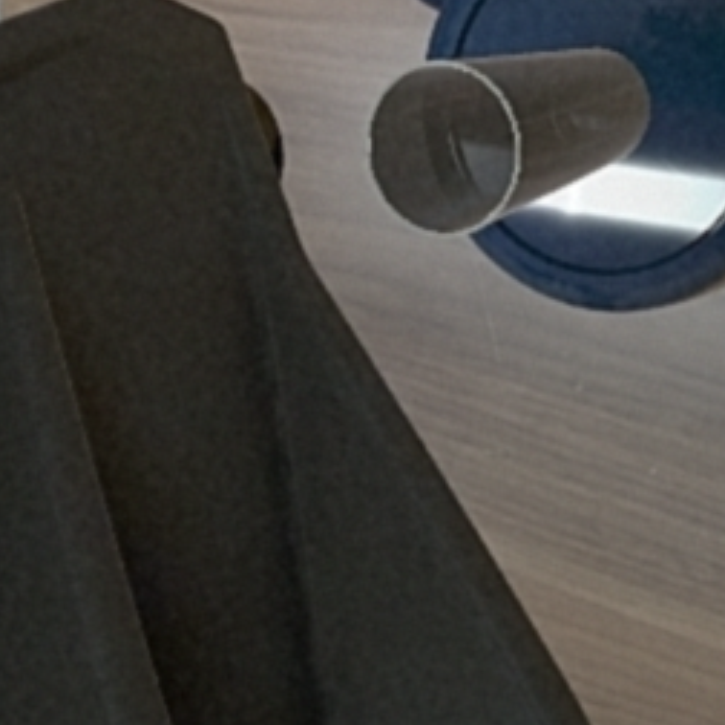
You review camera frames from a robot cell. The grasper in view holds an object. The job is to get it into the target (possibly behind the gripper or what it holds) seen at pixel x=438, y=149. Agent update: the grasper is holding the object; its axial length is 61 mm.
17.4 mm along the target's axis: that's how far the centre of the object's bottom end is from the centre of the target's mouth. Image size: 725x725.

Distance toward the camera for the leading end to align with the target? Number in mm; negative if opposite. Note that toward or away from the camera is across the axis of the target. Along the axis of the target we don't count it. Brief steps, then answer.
Leading end at (223, 151), target at (438, 149)
Gap along the axis ≈ 17.4 mm
Pushed straight in, it lands at (319, 135)
Its miss has a component of 114.2 px away from the camera
Scale that way ≈ 7.65 px/mm
Offset = 114.2 / 7.65 = 14.9 mm
So: +14.9
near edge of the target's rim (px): (513, 133)
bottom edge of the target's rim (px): (454, 232)
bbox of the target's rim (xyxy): [367, 64, 515, 232]
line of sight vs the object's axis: 40 degrees
